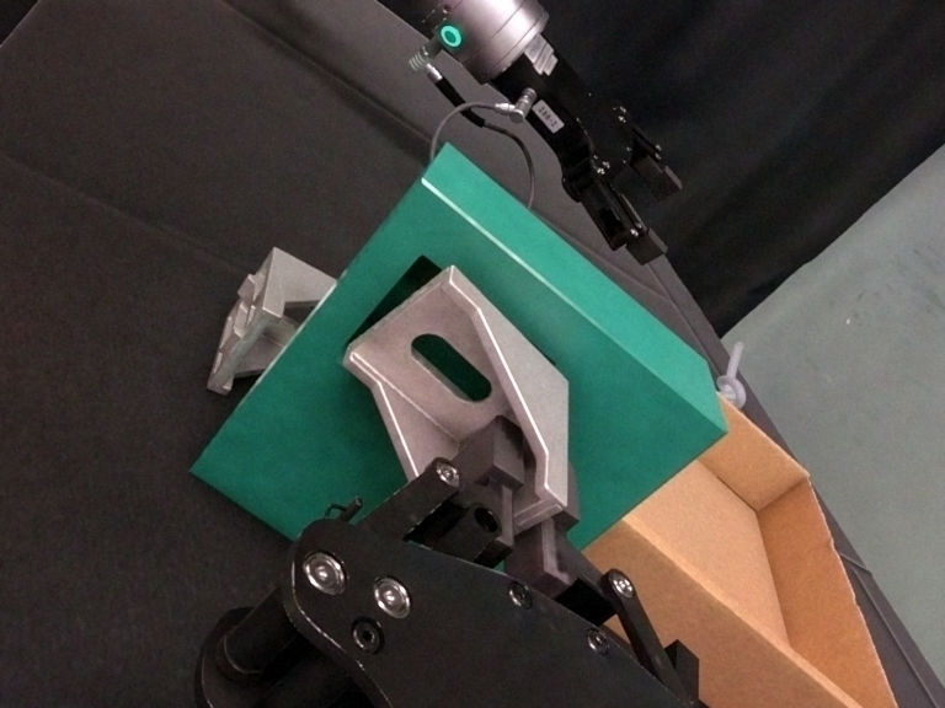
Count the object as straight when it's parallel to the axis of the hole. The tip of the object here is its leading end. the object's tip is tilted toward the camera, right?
yes

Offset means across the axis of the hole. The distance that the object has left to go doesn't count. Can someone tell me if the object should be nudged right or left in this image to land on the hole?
It should be nudged left.

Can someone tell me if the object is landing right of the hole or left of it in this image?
It's landing right of it.

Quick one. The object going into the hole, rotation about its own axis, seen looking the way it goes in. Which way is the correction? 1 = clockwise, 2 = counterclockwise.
2

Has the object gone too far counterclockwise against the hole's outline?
No

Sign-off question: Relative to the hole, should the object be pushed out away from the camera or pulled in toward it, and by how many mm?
Out away from the camera, 4 mm

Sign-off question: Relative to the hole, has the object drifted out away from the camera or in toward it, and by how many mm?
In toward the camera, 4 mm

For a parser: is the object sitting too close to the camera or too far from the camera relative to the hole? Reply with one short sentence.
It is too close to the camera.

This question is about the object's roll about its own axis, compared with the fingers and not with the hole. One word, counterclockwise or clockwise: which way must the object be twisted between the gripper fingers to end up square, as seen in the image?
counterclockwise

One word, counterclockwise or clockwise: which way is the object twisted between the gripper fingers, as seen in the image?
clockwise

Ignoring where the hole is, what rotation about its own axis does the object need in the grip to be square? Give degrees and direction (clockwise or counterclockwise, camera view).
8° counterclockwise
